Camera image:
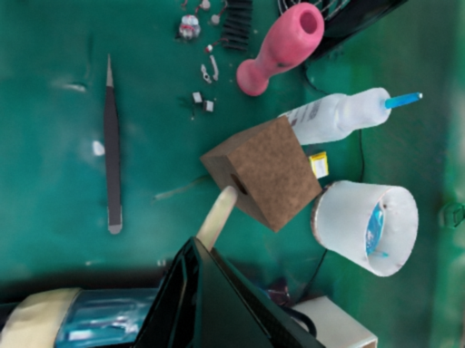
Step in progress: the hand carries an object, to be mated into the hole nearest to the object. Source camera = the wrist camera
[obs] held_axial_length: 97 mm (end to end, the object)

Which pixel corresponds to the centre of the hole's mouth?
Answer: (238, 184)
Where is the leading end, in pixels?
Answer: (233, 188)
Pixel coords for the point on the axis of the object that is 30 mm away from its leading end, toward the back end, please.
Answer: (205, 236)
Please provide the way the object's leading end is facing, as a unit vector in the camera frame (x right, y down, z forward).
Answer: [0.47, -0.81, 0.34]
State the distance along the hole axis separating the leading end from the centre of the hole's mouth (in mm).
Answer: 4 mm
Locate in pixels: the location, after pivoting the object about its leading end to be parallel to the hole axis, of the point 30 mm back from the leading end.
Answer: (189, 221)
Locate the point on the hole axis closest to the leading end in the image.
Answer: (233, 188)
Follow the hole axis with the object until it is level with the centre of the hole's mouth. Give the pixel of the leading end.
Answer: (238, 184)
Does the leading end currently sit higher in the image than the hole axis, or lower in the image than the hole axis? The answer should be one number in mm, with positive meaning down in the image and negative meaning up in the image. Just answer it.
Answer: 0
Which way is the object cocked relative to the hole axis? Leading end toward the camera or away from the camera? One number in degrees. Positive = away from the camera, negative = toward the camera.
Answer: 5
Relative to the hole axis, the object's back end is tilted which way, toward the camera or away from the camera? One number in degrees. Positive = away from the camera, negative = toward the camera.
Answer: -5
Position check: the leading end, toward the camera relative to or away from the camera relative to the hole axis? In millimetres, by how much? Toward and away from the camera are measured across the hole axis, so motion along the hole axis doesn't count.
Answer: Hard to tell from this view: probably between 8 mm toward and 2 mm away. A closer look or another angle would help.
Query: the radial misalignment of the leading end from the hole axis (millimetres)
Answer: 0 mm
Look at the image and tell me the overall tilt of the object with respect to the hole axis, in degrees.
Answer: 23°
